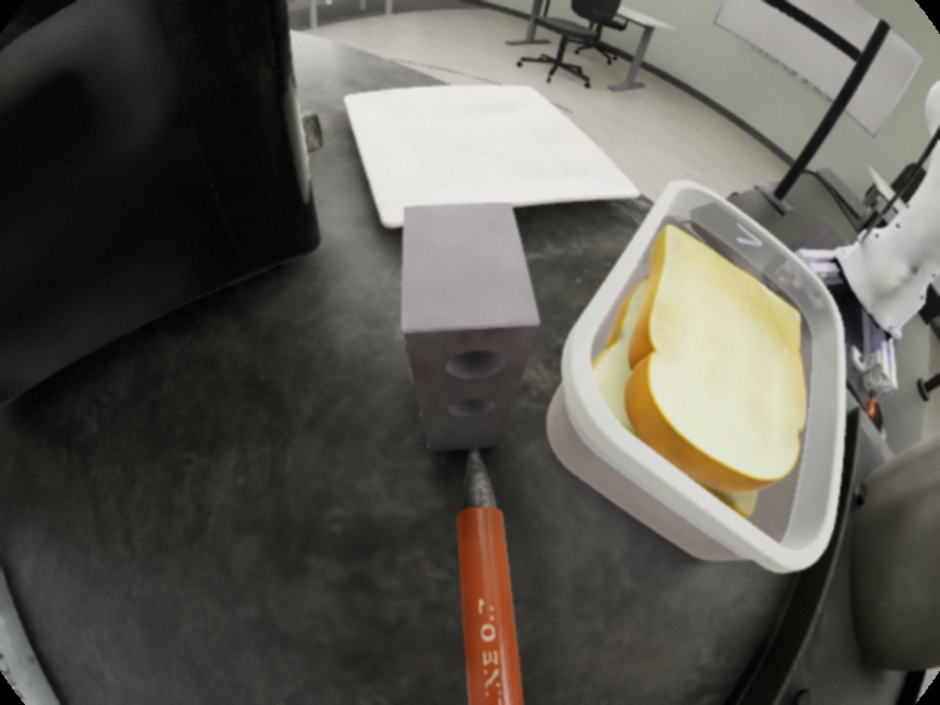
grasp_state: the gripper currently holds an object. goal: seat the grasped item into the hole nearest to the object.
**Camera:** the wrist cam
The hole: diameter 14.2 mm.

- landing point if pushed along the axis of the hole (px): [470, 408]
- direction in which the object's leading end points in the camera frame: [-0.07, -0.70, 0.71]
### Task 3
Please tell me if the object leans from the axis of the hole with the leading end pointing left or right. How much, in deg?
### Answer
right, 1°
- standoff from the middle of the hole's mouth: 11.5 mm
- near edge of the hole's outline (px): [471, 399]
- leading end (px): [473, 444]
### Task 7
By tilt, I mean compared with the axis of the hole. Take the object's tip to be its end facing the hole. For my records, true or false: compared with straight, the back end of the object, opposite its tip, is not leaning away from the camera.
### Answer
True
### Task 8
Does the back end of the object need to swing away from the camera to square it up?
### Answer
Yes
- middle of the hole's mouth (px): [471, 408]
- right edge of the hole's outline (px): [495, 405]
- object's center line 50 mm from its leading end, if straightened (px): [490, 616]
